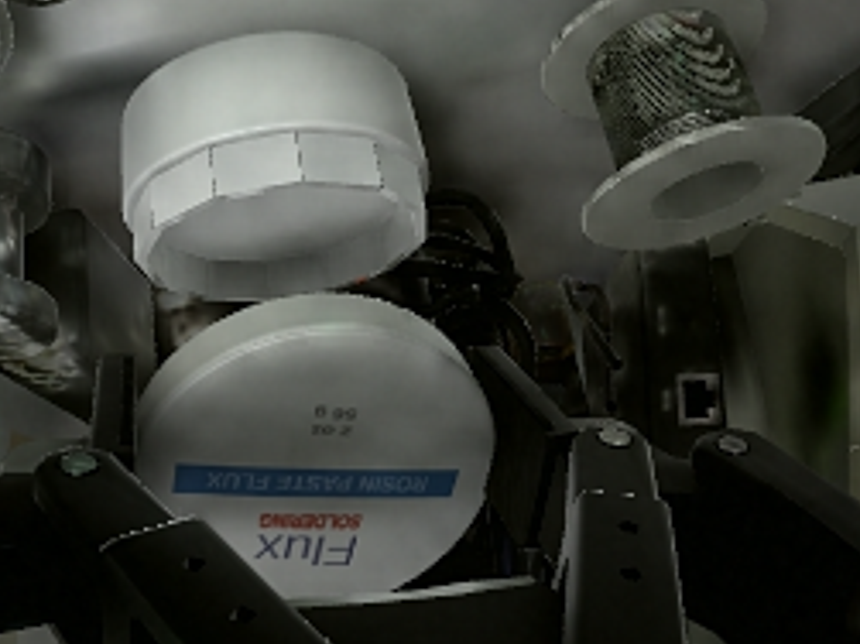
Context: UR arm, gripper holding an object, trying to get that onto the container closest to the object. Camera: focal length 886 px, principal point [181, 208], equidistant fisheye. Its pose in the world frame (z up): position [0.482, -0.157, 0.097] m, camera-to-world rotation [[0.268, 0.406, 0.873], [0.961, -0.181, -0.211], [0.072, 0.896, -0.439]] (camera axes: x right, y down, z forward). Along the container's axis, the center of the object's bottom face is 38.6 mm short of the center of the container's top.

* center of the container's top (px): [284, 250]
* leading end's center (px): [306, 447]
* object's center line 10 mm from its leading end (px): [316, 482]
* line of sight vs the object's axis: 38°
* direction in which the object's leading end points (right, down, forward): [-0.04, -0.37, 0.93]
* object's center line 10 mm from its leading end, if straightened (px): [312, 501]
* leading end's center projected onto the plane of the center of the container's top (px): [282, 250]
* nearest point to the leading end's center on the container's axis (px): [308, 447]
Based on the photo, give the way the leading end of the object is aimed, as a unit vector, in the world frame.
[0.65, -0.17, -0.74]
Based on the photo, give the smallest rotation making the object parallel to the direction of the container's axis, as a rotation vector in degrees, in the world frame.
[11, 41, 0]
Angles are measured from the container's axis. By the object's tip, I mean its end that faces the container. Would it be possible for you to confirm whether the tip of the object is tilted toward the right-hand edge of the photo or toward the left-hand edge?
It is tilted toward the left-hand edge.
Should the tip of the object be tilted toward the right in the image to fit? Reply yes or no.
yes
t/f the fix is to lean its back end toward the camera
false
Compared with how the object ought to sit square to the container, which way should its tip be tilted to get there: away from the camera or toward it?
Toward it
